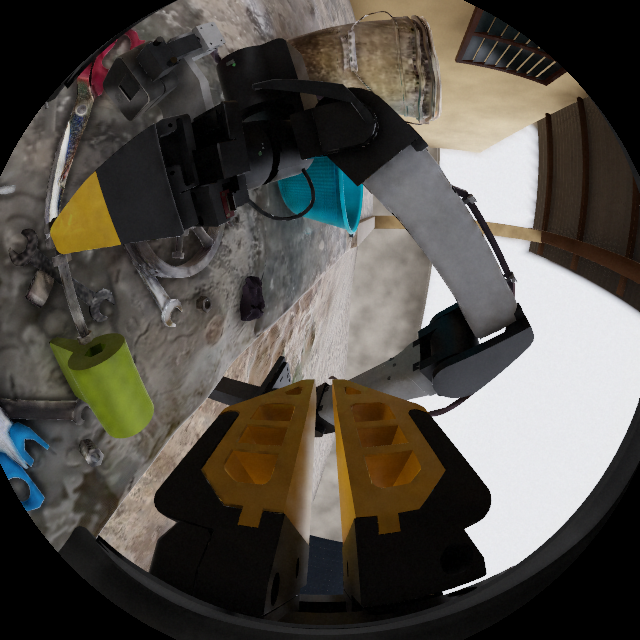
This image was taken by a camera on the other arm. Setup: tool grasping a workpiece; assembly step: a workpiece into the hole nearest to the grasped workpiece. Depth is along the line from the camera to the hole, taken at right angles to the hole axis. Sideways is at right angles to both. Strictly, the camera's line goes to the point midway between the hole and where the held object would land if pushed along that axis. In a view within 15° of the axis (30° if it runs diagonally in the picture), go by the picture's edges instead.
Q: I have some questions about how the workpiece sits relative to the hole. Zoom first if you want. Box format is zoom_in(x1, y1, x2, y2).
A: zoom_in(40, 280, 140, 380)
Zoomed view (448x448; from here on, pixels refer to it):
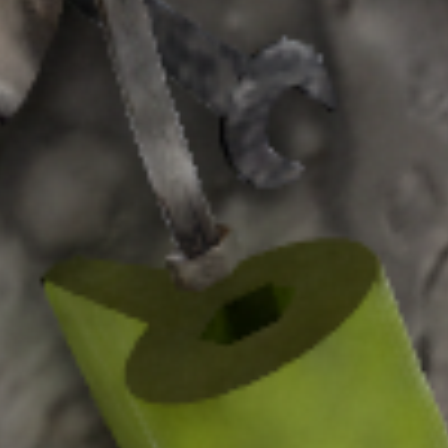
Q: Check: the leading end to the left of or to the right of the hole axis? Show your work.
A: Leading end at (209, 271), hole at (248, 313)
Gap along the axis ≈ 6.1 mm
Pushed straight in, it lands at (226, 313)
Its miss has a component of 19.9 px to the left
Scale that way ≈ 6.97 px/mm
Offset = 19.9 / 6.97 = 2.9 mm
Answer: left
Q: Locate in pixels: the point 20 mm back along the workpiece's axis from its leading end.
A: (155, 124)
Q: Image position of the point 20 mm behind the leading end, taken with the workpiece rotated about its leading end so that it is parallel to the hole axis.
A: (158, 122)
